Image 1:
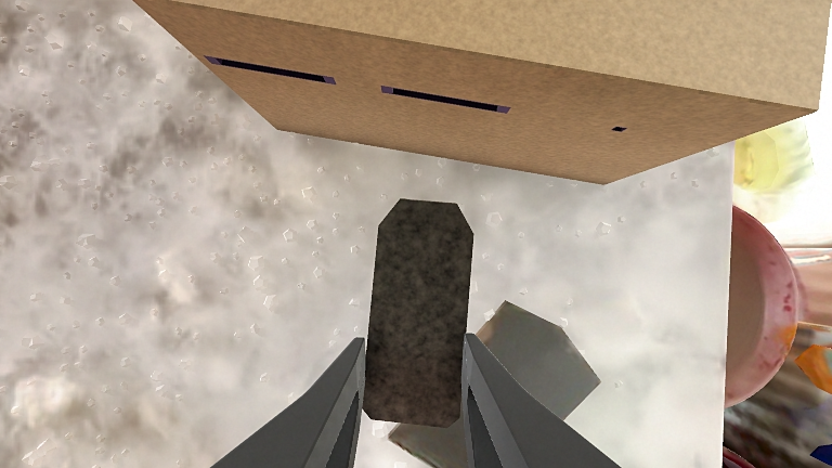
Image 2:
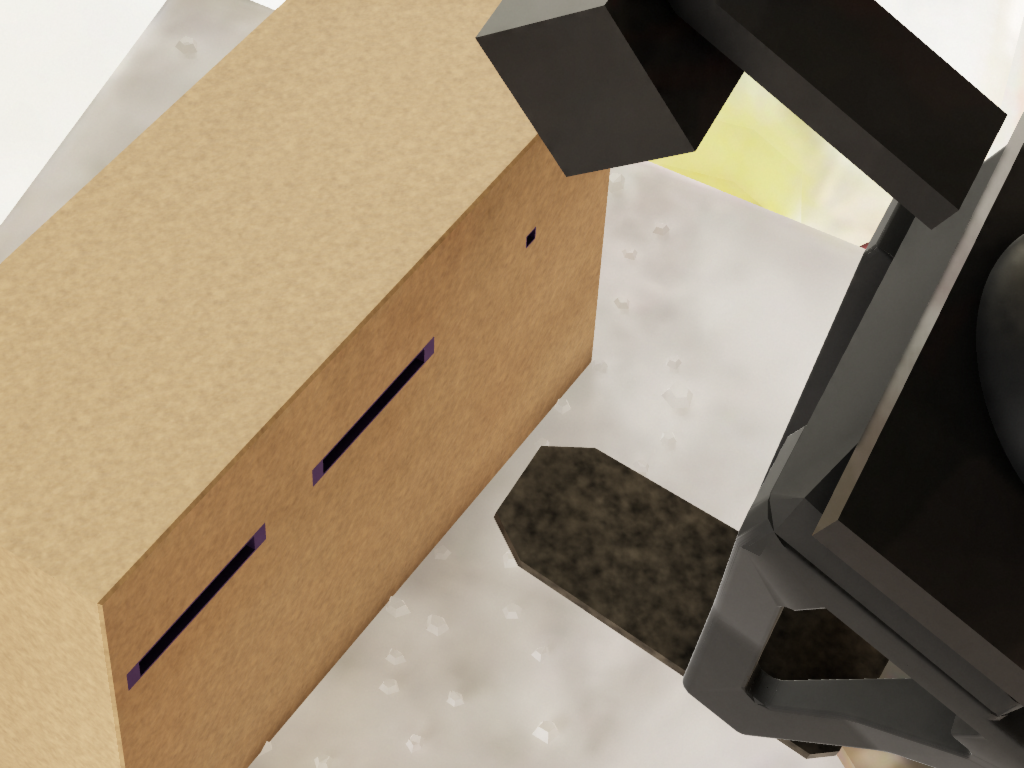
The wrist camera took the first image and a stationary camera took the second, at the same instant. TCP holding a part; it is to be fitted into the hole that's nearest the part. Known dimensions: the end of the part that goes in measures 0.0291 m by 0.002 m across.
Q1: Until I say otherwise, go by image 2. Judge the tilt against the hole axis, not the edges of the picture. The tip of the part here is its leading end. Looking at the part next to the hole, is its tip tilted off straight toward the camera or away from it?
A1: Its tip is tilted off toward the camera.
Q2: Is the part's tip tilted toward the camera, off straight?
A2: Yes.
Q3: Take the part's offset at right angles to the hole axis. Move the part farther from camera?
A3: Yes
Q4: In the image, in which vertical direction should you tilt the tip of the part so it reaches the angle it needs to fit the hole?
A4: Down
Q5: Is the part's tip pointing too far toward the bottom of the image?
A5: No
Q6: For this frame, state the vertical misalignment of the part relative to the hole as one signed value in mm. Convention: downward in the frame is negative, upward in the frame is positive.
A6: +0.9 mm
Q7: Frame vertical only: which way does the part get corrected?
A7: Toward the bottom
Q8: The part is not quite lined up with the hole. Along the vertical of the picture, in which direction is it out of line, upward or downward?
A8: Upward
